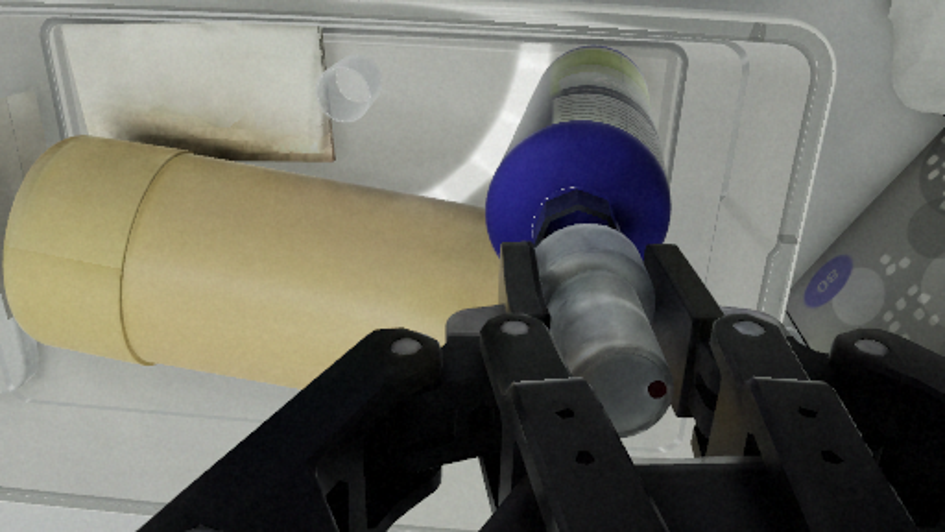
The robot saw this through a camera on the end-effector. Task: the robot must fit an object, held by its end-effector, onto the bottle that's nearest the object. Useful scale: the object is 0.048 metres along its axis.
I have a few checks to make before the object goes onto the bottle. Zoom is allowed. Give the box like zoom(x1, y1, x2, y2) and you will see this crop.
zoom(410, 170, 720, 480)
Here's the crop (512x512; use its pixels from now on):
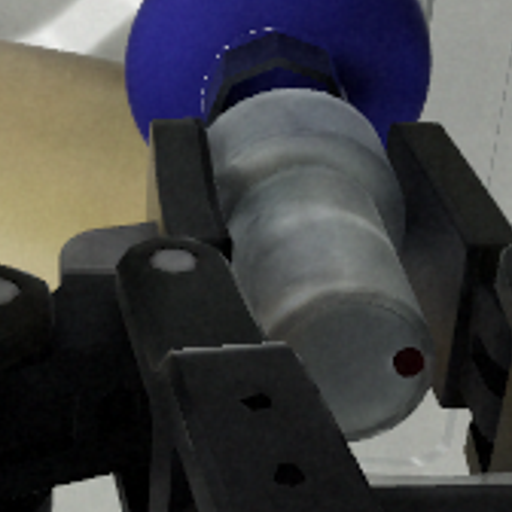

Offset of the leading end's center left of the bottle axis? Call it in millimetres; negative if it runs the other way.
-0.3

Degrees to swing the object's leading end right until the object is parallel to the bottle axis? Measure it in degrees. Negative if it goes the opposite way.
7

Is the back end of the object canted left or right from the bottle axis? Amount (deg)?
7° right

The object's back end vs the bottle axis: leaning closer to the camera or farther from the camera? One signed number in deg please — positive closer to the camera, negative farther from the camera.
0

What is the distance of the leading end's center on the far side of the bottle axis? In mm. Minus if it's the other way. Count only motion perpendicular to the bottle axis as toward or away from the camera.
0.1

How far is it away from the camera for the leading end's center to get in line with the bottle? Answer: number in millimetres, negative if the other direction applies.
-0.1
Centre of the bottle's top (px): (278, 127)
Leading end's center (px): (286, 182)
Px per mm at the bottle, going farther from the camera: 6.0
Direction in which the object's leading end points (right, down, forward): [-0.04, -0.39, 0.92]
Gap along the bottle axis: 19.4 mm
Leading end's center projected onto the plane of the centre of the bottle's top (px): (280, 127)
